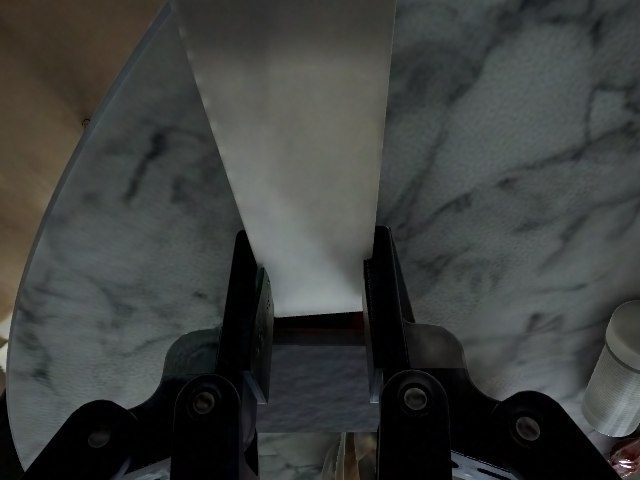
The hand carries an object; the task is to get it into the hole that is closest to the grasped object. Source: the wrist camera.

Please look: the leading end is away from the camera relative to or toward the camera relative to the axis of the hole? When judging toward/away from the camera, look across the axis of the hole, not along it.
Toward

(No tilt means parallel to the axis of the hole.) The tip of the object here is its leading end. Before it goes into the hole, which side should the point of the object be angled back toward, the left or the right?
It should be angled back toward the left.

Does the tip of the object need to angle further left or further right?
Further left

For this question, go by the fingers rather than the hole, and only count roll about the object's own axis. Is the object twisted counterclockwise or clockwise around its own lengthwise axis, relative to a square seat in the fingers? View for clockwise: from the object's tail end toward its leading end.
Counterclockwise

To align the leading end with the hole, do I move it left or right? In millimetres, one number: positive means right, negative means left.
0.1

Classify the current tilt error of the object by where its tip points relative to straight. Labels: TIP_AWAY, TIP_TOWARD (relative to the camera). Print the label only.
TIP_AWAY

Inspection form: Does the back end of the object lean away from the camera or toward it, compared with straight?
The back end leans 18° toward the camera.

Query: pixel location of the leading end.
(319, 293)

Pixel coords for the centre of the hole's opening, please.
(317, 310)

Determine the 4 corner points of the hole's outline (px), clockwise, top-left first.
(272, 291), (357, 294), (363, 329), (272, 327)

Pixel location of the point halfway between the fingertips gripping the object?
(316, 249)

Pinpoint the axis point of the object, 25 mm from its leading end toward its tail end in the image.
(314, 250)

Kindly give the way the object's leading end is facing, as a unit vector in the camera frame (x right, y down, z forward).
[0.05, 0.52, 0.85]

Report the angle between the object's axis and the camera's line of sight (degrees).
25

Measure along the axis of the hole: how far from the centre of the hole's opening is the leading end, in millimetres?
9.6 mm

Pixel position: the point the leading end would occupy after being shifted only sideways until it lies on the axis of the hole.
(320, 289)

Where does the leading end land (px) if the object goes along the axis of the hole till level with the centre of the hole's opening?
(315, 314)
